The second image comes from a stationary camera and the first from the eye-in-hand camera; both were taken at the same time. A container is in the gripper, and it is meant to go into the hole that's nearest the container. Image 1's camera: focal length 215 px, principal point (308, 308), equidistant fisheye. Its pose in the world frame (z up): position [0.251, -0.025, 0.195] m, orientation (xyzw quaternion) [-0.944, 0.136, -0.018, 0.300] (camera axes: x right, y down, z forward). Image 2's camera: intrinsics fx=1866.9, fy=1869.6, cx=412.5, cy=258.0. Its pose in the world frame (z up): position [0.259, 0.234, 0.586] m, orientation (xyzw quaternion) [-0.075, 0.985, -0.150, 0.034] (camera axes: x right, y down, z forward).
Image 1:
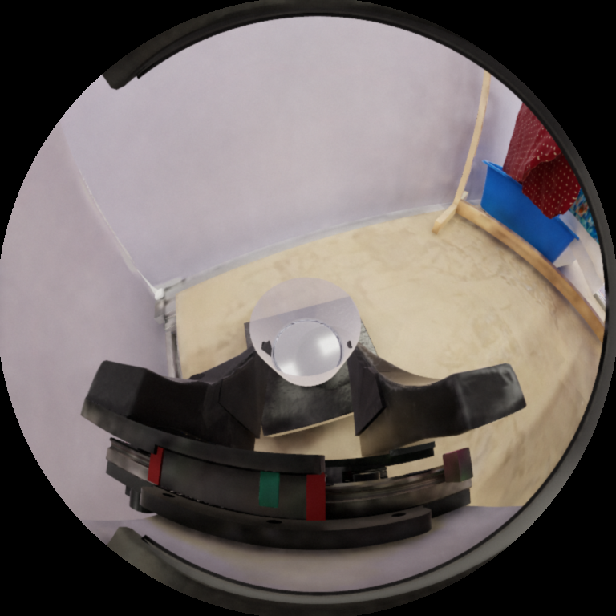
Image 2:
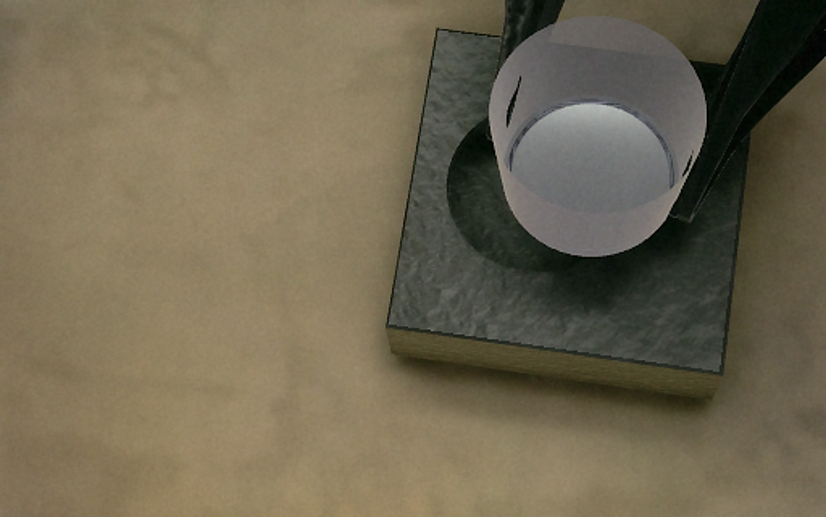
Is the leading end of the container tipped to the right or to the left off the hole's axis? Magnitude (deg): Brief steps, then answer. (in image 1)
Leading end at (307, 350)
30 mm back along its center line: (305, 333)
If it were straight, that would be at (304, 331)
The difference has a component of 1.0 px to the right
At about 1.66 px/mm, that's 1.0 / 1.66 = 0.6 mm
Its upper end leans asin(0.6 / 30) = 1° that way, so its leading end points to the left
Answer: 1 degree left
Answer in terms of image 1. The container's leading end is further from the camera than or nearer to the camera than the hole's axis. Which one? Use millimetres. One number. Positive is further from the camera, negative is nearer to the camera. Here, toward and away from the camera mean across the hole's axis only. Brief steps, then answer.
Image 1: leading end at (307, 350), hole at (328, 355)
Image 2: leading end at (590, 176), hole at (535, 186)
Let g be the gap along the axis, d the offset away from image 1's camera, and s the offset to the right in image 1
s ≈ -16.2 mm
In image 1 it looks 1.9 mm out along the axis: 0.38 g + 0.92 d + 0.11 s = 1.9
In image 2 it looks 4.0 mm out along the axis: 0.34 g - 0.88 d + 0.34 s = 4.0
Solving: g = 18.5 mm, d = -3.6 mm
Answer: -3.6
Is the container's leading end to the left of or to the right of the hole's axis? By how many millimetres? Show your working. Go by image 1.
Leading end at (307, 350), hole at (328, 355)
Gap along the axis ≈ 18.8 mm
Pushed straight in, it lands at (308, 360)
Its miss has a component of 20.1 px to the left
Scale that way ≈ 1.24 px/mm
Offset = 20.1 / 1.24 = 16.2 mm
Answer: 16.2 mm left
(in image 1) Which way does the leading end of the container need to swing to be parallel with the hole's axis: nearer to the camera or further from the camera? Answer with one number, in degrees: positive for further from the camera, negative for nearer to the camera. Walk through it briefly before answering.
If it were straight, the container would be seen about 24° from end-on
It's seen about 21° from end-on
Its upper end leans 24 - 21 = 3° nearer to the camera, so its leading end points further from the camera
Answer: -3
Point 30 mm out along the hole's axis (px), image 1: (330, 339)
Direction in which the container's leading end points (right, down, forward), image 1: [0.03, 0.53, 0.85]
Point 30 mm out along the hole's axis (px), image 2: (537, 152)
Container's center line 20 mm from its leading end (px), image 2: (593, 149)
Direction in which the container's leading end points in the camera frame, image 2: [0.04, 0.35, 0.94]
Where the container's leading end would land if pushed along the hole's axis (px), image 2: (587, 196)
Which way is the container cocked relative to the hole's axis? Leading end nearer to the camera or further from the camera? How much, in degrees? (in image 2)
3 degrees nearer
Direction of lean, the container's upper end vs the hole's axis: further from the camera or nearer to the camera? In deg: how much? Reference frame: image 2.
3 degrees further
